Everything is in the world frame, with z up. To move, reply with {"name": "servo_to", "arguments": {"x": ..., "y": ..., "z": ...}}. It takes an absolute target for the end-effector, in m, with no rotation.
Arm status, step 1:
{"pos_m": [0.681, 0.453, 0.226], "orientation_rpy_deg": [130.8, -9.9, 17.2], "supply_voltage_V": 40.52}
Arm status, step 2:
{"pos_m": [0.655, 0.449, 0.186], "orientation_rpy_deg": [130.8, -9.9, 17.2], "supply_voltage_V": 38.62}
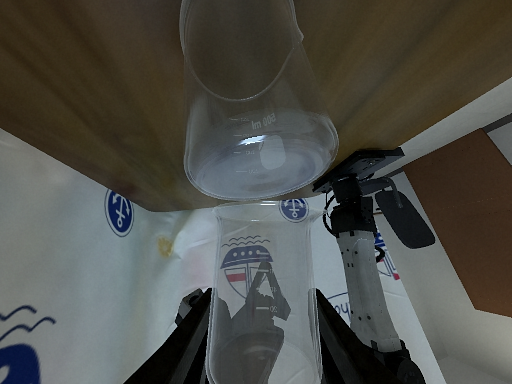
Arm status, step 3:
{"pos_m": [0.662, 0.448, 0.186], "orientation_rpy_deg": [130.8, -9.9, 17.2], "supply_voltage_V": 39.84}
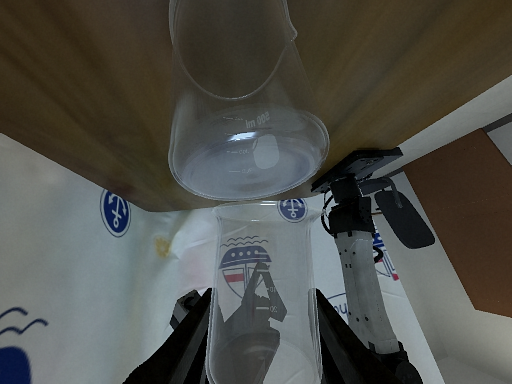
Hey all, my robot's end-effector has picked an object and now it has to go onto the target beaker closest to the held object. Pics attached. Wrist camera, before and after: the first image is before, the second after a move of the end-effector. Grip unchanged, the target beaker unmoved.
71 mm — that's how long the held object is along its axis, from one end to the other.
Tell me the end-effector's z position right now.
0.186 m

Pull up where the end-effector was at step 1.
[0.681, 0.453, 0.226]

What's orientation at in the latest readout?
[130.8, -9.9, 17.2]
